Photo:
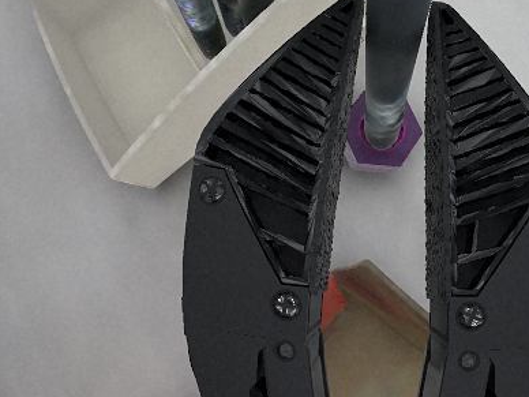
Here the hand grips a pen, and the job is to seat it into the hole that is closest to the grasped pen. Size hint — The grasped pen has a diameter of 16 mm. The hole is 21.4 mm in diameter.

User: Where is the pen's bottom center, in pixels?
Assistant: [381, 135]
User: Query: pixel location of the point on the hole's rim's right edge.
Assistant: [403, 129]
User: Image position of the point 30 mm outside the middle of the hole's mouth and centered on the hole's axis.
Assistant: [394, 112]
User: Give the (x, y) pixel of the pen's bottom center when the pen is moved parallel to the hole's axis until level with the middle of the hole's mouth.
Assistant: [381, 136]
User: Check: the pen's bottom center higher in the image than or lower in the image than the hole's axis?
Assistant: lower
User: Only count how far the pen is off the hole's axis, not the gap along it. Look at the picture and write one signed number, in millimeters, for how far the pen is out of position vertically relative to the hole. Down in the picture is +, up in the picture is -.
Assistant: +4.1 mm
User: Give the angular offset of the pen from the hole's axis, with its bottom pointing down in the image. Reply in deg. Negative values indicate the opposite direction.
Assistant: +3
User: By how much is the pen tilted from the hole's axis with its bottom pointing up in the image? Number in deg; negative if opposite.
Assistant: -3
